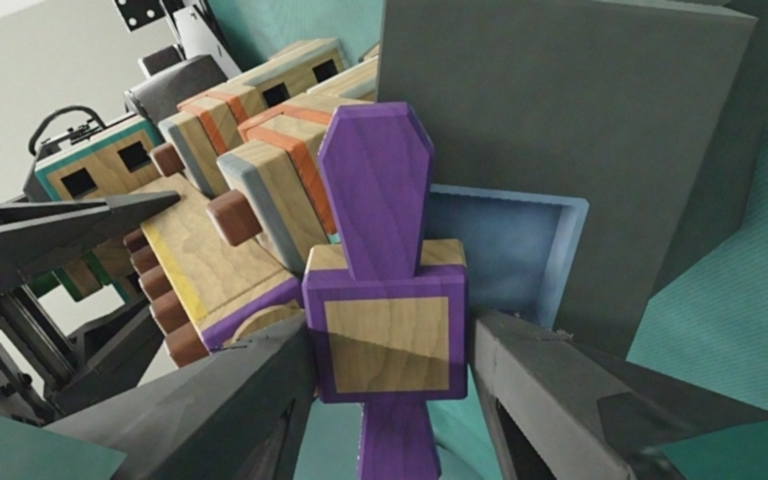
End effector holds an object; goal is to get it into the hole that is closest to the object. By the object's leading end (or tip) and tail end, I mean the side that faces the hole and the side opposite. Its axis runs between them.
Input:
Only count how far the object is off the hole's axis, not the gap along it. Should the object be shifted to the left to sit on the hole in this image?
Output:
No

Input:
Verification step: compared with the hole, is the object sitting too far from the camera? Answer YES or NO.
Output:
YES

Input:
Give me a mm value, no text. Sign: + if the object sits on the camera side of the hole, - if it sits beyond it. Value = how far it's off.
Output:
-4.6

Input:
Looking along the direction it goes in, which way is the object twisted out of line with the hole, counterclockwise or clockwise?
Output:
It's twisted 9° counterclockwise out of line.

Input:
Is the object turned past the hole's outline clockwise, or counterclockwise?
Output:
counterclockwise
